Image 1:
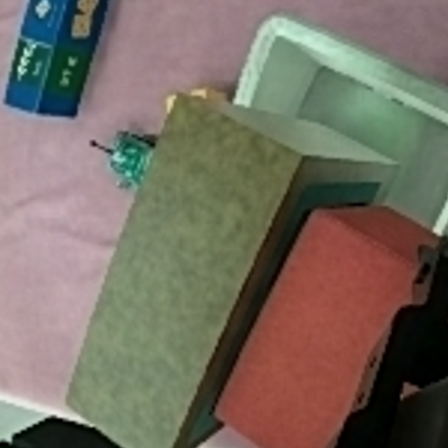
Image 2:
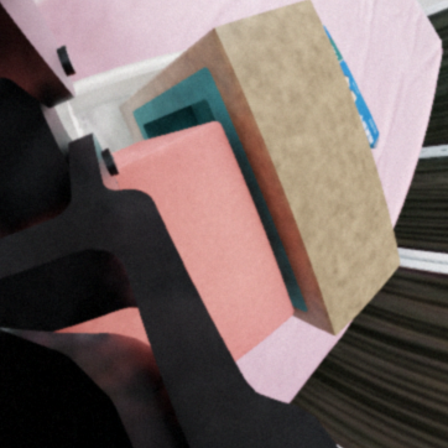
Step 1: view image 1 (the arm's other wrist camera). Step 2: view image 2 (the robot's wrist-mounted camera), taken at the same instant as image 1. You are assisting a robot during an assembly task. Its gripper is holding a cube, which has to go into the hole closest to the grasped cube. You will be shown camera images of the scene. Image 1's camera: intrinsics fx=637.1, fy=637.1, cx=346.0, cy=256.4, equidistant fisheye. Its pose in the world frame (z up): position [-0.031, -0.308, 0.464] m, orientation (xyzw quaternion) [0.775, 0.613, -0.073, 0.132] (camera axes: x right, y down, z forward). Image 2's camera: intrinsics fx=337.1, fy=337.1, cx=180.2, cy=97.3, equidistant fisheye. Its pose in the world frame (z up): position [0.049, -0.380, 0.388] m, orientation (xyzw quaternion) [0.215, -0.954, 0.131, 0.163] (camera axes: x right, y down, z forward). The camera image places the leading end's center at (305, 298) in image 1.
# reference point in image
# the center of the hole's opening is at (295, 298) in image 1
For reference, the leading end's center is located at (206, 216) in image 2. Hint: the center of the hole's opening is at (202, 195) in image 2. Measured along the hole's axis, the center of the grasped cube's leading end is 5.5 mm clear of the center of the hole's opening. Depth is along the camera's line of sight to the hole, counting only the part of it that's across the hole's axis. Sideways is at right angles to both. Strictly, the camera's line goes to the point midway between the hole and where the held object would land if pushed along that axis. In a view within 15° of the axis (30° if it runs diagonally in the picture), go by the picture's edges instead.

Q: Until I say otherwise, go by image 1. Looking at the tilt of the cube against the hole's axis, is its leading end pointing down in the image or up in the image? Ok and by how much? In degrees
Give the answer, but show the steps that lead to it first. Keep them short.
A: Leading end at (305, 298)
20 mm back along its center line: (357, 331)
If it were straight, that would be at (358, 329)
The difference has a component of 2.3 px down in the image
At about 3.15 px/mm, that's 2.3 / 3.15 = 0.7 mm
Its back end leans asin(0.7 / 20) = 2° that way, so its leading end points up in the image
=> Up, 2°
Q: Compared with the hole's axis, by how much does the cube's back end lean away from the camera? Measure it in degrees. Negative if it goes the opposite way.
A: -3
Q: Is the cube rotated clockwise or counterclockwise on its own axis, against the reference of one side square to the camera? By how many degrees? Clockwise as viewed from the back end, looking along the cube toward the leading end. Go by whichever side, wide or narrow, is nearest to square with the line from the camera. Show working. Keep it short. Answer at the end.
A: Across its leading end, its midline runs from (262, 383) to (353, 204)
Square to the camera, that would run from (248, 388) to (362, 209)
So it's rolled about 19° counterclockwise
=> Counterclockwise, 19°
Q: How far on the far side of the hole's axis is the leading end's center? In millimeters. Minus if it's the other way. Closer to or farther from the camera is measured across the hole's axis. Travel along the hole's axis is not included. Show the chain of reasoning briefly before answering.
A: Image 1: leading end at (305, 298), hole at (295, 298)
Image 2: leading end at (206, 216), hole at (202, 195)
Let g be the gap along the axis, d the offset away from image 1's camera, and s the offset downward in image 1
s ≈ -1.6 mm
In image 1 it looks 2.9 mm out along the axis: 0.97 g + 0.22 d = 2.9
In image 2 it looks 7.7 mm across the axis (down is positive): -0.58 d - 0.81 s = 7.7
Solving: g = 5.5 mm, d = -11.0 mm
=> -11.0
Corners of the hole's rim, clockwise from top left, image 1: (303, 210), (367, 201), (290, 356), (208, 416)
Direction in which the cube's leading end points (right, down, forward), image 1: [-0.83, -0.50, 0.25]
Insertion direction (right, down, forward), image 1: [-0.86, -0.48, 0.19]
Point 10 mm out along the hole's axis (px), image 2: (181, 207)
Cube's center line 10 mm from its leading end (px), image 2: (184, 229)
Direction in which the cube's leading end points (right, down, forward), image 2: [0.82, -0.33, 0.47]
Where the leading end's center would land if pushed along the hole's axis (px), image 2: (218, 209)
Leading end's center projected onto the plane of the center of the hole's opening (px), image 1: (291, 290)
